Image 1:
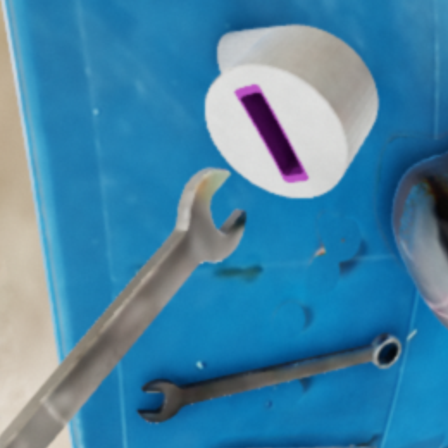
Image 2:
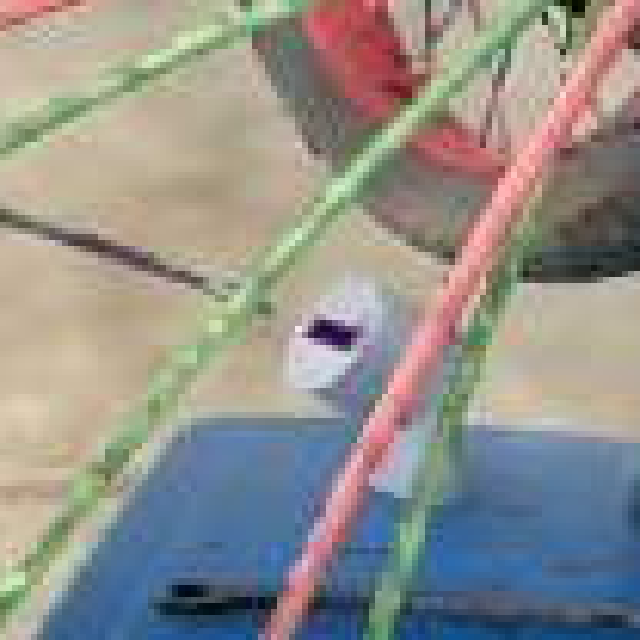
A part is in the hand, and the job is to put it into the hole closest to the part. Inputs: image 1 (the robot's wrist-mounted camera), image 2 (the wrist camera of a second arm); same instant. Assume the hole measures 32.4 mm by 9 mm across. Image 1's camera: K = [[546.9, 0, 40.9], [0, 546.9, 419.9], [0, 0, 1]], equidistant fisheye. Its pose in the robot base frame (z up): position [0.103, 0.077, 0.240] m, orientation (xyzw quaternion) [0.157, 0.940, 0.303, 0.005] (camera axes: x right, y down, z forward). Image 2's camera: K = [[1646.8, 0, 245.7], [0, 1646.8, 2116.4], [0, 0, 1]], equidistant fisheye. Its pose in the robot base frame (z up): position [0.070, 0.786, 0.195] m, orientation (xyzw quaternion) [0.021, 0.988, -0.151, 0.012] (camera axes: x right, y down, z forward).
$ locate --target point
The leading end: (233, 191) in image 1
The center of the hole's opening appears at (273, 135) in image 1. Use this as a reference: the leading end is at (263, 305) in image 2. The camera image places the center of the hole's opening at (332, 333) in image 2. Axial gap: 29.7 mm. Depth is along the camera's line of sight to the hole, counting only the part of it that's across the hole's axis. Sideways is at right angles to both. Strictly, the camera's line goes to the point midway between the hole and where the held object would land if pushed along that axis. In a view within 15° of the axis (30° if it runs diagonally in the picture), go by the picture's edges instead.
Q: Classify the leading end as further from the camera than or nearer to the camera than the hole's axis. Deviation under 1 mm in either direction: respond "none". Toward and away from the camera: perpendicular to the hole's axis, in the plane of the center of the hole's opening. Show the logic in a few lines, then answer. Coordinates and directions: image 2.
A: Image 2: leading end at (263, 305), hole at (332, 333)
Image 1: leading end at (233, 191), hole at (273, 135)
Let g be the gap along the axis, d the offset away from image 2's camera, and s the offset to the right in image 2
s ≈ -1.7 mm
In image 2 it looks 25.2 mm out along the axis: 0.9 g + 0.44 d = 25.2
In image 1 it looks 1.7 mm across the axis (right is positive): -0.83 d + 0.56 s = 1.7
Solving: g = 29.6 mm, d = -3.2 mm
So: Nearer
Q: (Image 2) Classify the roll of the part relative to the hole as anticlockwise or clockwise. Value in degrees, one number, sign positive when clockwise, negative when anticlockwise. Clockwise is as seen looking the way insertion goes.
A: 12
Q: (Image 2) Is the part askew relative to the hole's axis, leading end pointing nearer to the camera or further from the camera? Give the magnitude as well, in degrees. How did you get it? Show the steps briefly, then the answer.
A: If it were straight, the part would be seen about 66° from end-on
It's seen about 65° from end-on
Its rear end leans 66 - 65 = 1° nearer to the camera, so its leading end points further from the camera
So: 1° further
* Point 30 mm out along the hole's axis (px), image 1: (233, 183)
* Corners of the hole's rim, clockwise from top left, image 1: (239, 97), (260, 91), (304, 173), (283, 176)
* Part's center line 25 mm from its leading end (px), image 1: (190, 242)
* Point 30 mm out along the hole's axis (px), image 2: (261, 299)
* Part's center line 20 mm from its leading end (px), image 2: (213, 286)
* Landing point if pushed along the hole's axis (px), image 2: (333, 338)
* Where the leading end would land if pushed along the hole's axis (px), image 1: (272, 143)
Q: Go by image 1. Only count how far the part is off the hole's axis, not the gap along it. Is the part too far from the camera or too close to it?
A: Too far from the camera, by 3.2 mm.
